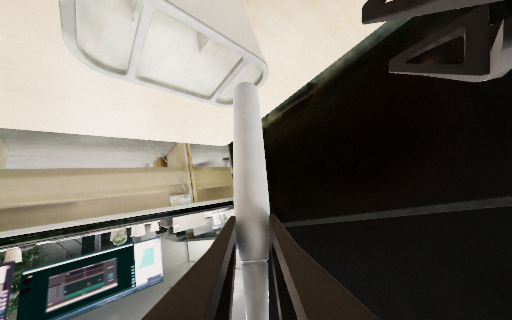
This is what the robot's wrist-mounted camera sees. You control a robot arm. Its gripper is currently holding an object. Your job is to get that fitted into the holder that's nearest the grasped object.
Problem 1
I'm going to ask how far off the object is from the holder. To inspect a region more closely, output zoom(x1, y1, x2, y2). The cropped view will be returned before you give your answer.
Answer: zoom(150, 0, 350, 200)
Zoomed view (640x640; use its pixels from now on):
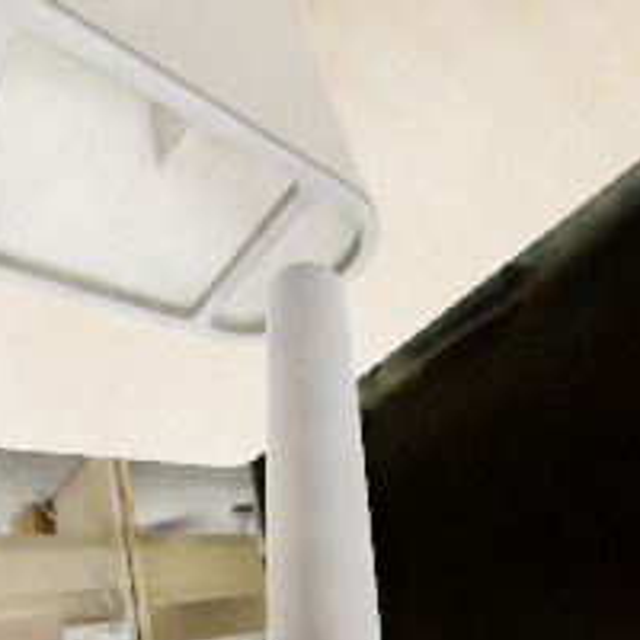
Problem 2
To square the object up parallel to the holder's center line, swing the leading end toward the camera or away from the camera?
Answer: Toward
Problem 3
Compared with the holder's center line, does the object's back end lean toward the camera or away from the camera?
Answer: Toward
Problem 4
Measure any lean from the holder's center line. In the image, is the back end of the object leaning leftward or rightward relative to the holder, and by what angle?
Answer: Leftward, 8°
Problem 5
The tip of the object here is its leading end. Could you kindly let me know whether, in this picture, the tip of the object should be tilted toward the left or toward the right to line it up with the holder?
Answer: The tip should be tilted toward the left.
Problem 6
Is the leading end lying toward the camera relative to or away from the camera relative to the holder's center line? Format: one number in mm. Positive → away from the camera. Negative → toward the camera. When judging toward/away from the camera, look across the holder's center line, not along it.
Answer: -12.0
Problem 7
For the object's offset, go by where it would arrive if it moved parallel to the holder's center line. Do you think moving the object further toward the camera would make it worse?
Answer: Yes
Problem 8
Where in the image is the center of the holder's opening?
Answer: [290, 283]
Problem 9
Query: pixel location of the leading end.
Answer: [306, 293]
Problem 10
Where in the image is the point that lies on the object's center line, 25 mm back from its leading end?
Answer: [309, 352]
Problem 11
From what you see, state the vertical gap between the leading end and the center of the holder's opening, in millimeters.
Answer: 14.7
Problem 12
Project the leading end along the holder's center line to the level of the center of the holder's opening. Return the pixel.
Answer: [296, 255]
